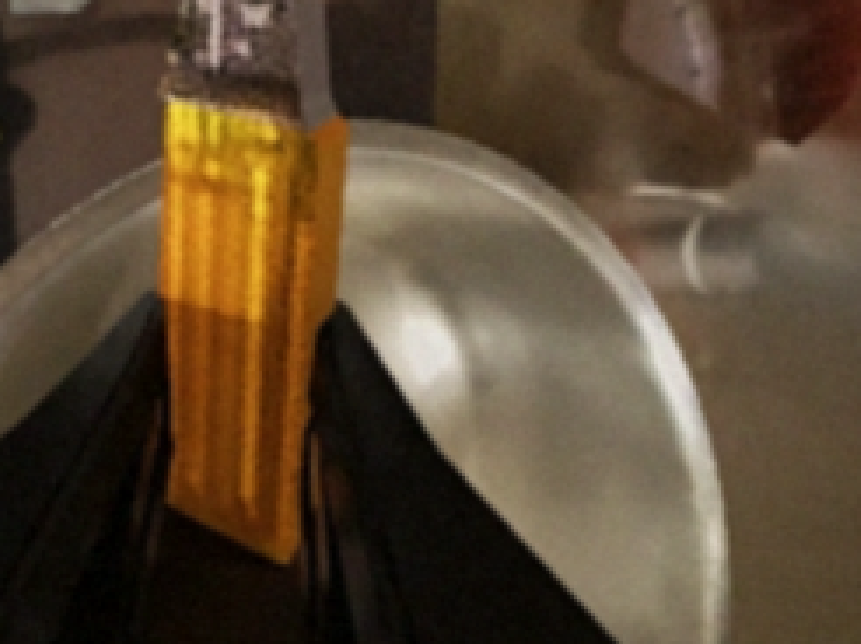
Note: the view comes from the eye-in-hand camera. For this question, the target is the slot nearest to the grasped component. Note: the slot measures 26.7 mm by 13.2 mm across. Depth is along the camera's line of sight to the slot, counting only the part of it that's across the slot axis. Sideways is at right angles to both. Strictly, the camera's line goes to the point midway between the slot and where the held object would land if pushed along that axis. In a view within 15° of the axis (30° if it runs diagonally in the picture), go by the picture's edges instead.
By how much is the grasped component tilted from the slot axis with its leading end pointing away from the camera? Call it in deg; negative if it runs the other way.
-1
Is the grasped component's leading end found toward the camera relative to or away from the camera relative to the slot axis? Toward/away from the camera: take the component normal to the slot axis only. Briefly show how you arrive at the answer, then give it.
Leading end at (231, 504), slot at (246, 519)
Gap along the axis ≈ 3.0 mm
Pushed straight in, it lands at (226, 518)
Its miss has a component of 10.4 px toward the camera
Scale that way ≈ 6.18 px/mm
Offset = 10.4 / 6.18 = 1.7 mm
Final answer: toward
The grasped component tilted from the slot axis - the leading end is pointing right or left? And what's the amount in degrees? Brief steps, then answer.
Leading end at (231, 504)
50 mm back along its center line: (260, 199)
If it were straight, that would be at (344, 234)
The difference has a component of 91.9 px left
At about 7.38 px/mm, that's 91.9 / 7.38 = 12.5 mm
Its rear end leans asin(12.5 / 50) = 14° that way, so its leading end points right
Final answer: right, 14°
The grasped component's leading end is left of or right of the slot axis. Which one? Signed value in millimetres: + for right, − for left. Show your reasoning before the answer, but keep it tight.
Leading end at (231, 504), slot at (246, 519)
Gap along the axis ≈ 3.0 mm
Pushed straight in, it lands at (226, 518)
Its miss has a component of 19.7 px left
Scale that way ≈ 6.76 px/mm
Offset = 19.7 / 6.76 = 2.9 mm
Final answer: -2.9
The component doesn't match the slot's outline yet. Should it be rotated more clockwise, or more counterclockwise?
It should be rotated more counterclockwise.
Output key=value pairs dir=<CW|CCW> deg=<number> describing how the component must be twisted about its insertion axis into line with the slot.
dir=CCW deg=34
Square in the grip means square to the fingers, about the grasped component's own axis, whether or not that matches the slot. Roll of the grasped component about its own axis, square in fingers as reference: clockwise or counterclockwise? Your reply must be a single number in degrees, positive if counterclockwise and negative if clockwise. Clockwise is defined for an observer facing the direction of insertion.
-26
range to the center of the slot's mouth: 12.2 cm
